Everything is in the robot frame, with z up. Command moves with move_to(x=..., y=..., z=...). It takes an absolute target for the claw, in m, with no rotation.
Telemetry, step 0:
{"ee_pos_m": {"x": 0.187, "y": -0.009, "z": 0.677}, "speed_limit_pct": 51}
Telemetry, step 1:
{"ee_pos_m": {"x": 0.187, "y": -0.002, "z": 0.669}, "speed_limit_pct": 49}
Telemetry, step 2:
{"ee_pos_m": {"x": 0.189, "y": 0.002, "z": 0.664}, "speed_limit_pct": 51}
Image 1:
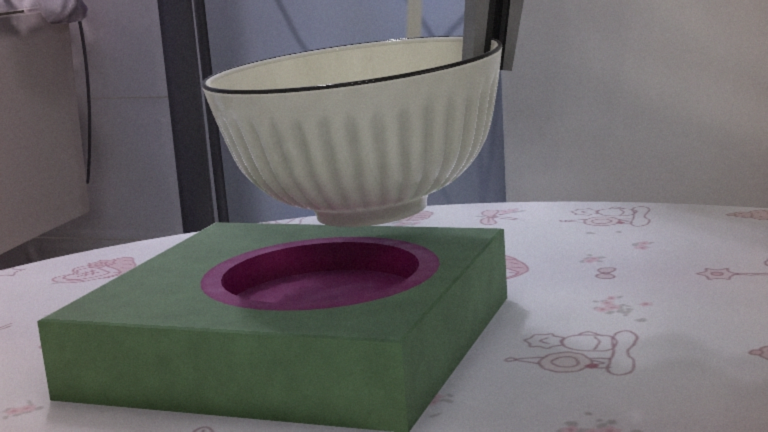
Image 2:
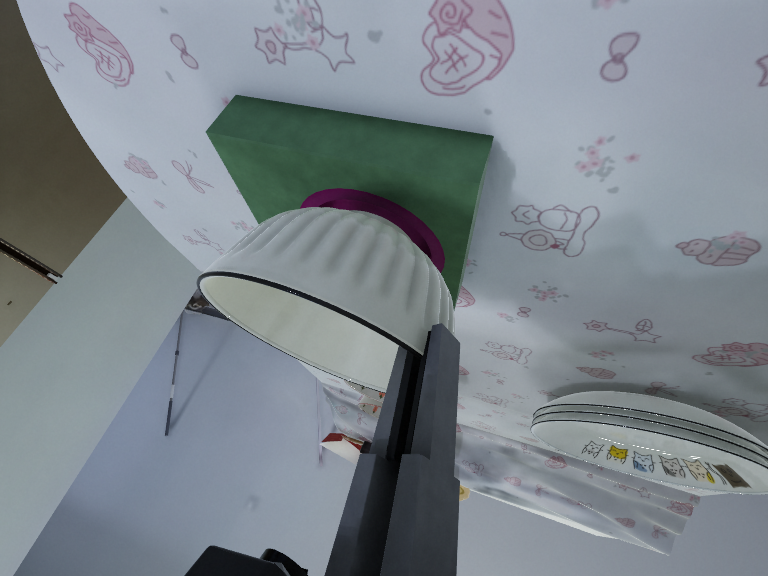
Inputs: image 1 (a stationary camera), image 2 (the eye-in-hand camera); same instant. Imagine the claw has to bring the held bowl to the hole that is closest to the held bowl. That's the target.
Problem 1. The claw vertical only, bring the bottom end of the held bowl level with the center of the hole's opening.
move_to(x=0.189, y=0.002, z=0.647)
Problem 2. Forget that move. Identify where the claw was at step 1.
{"x": 0.187, "y": -0.002, "z": 0.669}
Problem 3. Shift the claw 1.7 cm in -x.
move_to(x=0.172, y=0.002, z=0.664)
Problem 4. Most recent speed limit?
51%
